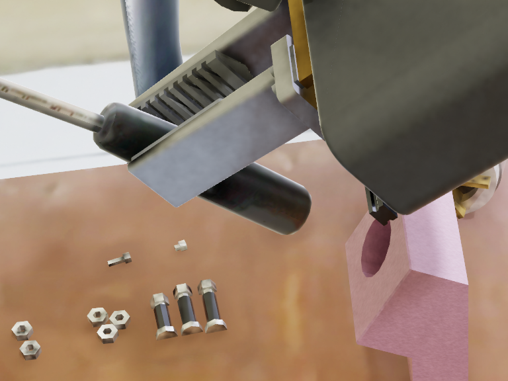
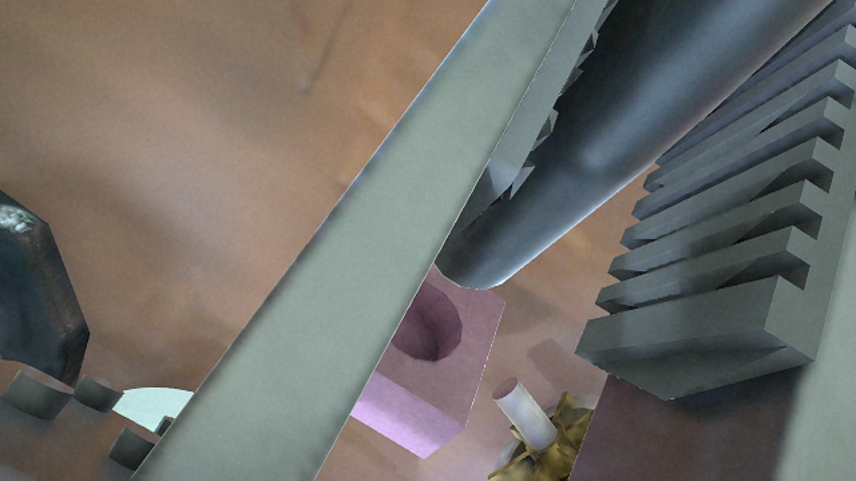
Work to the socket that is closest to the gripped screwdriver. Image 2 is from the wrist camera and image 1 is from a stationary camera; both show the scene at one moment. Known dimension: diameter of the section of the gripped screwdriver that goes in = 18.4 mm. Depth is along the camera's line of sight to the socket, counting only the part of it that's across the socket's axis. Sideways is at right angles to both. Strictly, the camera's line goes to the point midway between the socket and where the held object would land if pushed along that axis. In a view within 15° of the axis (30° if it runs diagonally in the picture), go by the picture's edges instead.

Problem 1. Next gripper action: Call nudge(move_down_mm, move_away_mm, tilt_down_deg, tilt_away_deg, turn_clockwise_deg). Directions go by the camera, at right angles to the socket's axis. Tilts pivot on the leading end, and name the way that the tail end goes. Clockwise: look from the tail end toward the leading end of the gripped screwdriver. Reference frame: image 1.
nudge(3.7, 8.2, 7, 8, 0)
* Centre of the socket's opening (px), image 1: (375, 245)
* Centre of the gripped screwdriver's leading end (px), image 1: (300, 213)
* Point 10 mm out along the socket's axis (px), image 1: (350, 238)
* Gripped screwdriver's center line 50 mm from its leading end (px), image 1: (176, 159)
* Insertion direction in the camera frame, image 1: [0.91, 0.25, 0.32]
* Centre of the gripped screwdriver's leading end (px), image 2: (464, 253)
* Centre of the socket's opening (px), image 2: (421, 317)
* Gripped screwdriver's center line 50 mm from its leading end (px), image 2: (640, 53)
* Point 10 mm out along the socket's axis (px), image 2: (439, 296)
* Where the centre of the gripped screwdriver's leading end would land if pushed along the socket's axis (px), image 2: (396, 335)
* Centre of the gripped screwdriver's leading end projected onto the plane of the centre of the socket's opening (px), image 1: (387, 238)
